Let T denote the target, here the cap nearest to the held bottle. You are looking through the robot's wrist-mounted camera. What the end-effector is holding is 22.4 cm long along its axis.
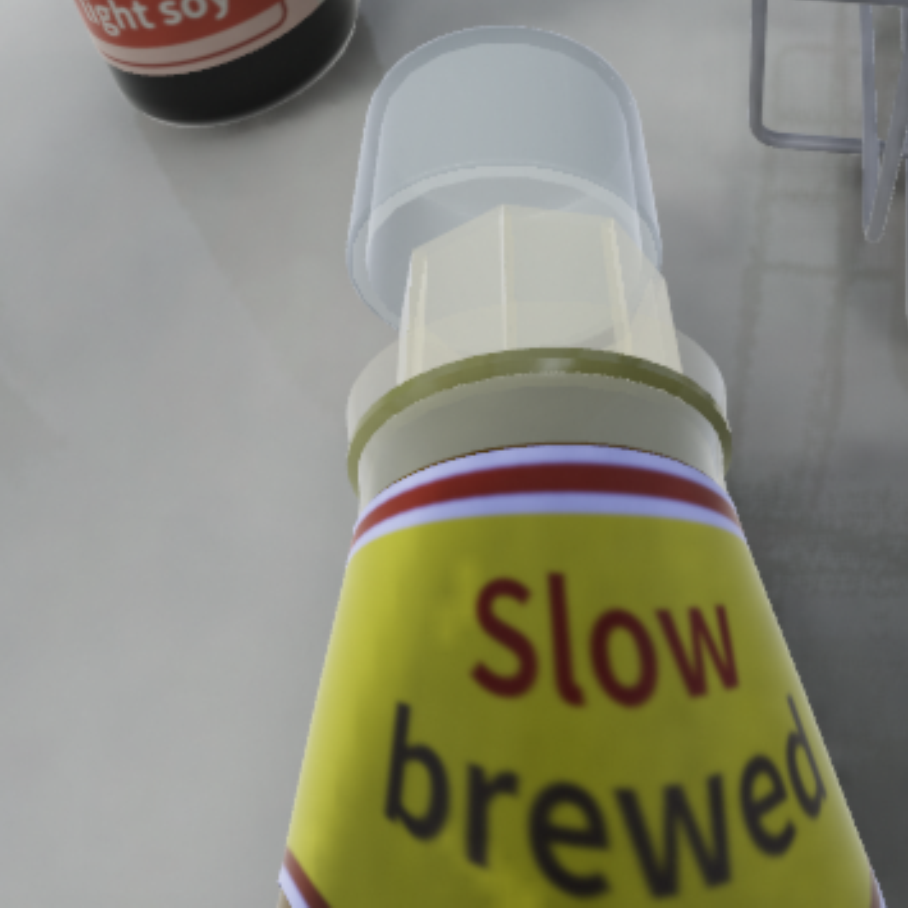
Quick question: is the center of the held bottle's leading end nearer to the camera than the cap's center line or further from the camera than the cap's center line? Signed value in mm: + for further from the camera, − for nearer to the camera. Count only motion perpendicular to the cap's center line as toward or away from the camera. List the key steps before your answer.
Leading end at (530, 300), cap at (504, 271)
Gap along the axis ≈ 3.6 mm
Pushed straight in, it lands at (529, 271)
Its miss has a component of 0.2 px further from the camera
Scale that way ≈ 6.07 px/mm
Offset = 0.2 / 6.07 = 0.0 mm
So: 0.0

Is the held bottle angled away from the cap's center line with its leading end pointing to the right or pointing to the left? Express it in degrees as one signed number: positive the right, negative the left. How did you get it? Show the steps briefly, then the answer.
Leading end at (530, 300)
50 mm back along its center line: (567, 822)
If it were straight, that would be at (553, 831)
The difference has a component of 13.1 px to the right
At about 13.93 px/mm, that's 13.1 / 13.93 = 0.9 mm
Its rear end leans asin(0.9 / 50) = 1° that way, so its leading end points to the left
So: -1

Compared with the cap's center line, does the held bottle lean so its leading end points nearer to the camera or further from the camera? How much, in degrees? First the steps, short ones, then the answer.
If it were straight, the held bottle would be seen about 54° from end-on
It's seen about 48° from end-on
Its rear end leans 54 - 48 = 6° nearer to the camera, so its leading end points further from the camera
So: 6° further
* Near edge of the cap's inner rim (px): (500, 175)
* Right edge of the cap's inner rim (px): (642, 268)
